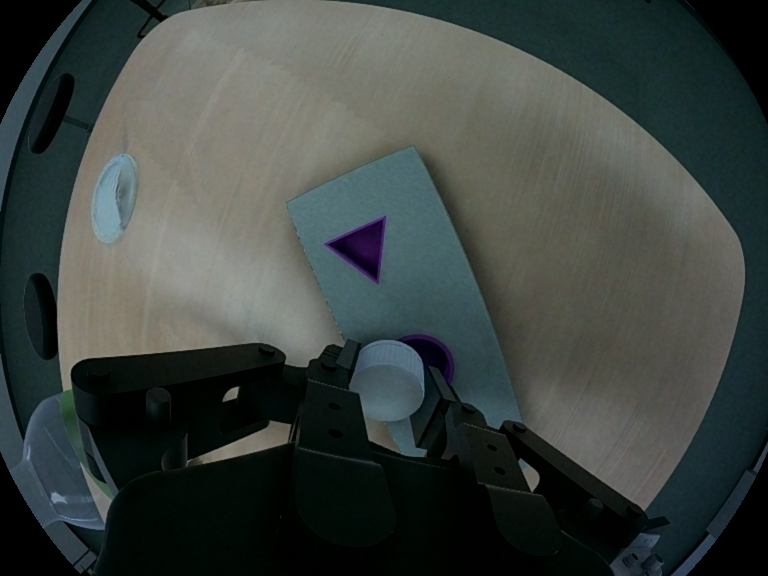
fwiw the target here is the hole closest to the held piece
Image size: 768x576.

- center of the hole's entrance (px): (416, 371)
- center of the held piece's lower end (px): (388, 369)
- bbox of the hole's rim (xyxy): [383, 339, 449, 400]
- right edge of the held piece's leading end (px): (423, 368)
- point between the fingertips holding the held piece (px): (385, 378)
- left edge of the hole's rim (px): (382, 372)
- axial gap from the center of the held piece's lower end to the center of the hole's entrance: 11 mm
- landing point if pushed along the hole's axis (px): (389, 361)
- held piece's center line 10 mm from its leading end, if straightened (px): (387, 378)

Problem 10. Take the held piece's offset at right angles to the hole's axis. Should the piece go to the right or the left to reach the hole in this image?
The right

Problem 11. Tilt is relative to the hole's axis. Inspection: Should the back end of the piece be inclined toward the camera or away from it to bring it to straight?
The back end should be inclined 14° toward the camera.

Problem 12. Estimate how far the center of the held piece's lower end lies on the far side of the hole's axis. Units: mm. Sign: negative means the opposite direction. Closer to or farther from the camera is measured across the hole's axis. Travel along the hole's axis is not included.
-6

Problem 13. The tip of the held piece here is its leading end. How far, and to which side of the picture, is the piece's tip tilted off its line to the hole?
3° to the right

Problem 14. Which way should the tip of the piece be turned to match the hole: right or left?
Left
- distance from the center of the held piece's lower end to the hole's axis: 14 mm
